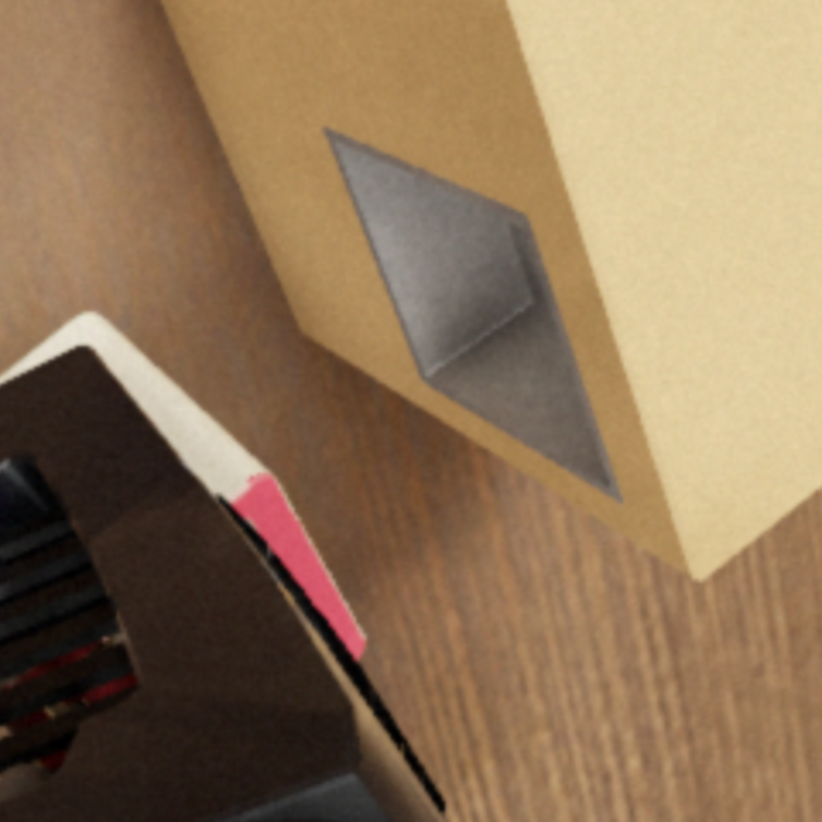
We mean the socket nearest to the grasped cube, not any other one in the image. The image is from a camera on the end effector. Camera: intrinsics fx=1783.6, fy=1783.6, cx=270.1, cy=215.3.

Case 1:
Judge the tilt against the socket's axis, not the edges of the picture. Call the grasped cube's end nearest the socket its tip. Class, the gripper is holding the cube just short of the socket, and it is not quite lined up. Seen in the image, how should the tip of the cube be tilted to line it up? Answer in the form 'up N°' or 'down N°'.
down 5°
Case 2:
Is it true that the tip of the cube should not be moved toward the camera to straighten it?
Yes
